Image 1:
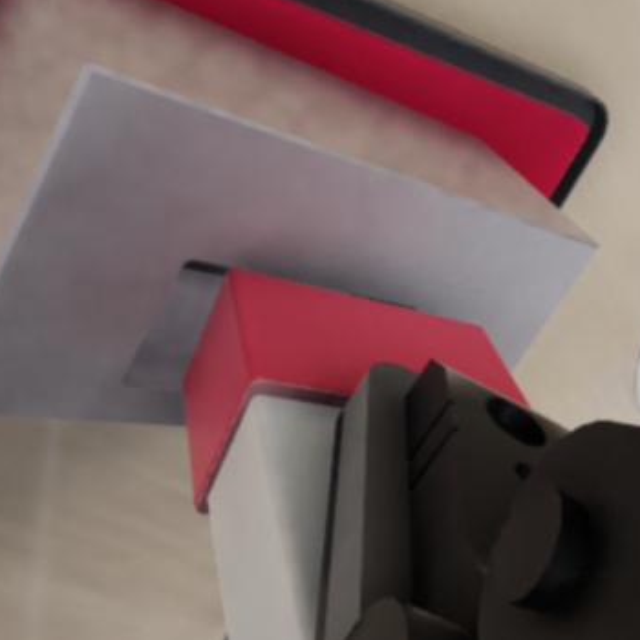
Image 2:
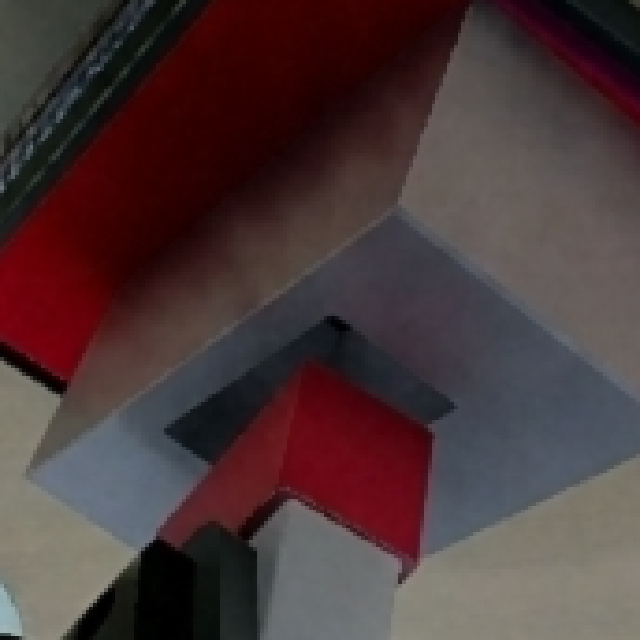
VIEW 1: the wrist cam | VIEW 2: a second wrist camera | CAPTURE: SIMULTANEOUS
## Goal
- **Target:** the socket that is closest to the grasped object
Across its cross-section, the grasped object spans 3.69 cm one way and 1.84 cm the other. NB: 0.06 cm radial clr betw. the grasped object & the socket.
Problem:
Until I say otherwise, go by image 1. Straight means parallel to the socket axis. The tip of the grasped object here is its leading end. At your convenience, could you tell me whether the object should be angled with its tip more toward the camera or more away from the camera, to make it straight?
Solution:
Toward

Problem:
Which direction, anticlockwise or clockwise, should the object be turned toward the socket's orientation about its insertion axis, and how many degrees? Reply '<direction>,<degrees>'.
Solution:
clockwise,6.5

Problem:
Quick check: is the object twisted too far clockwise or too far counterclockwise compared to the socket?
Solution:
counterclockwise

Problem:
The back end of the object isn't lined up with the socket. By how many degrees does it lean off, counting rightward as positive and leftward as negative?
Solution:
-9.0°

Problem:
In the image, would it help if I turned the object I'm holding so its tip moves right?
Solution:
No

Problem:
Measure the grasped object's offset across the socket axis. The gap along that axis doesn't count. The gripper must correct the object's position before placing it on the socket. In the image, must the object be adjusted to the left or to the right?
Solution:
To the left

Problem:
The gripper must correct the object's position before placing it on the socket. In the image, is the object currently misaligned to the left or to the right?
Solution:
To the right

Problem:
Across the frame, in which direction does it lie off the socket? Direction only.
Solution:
right
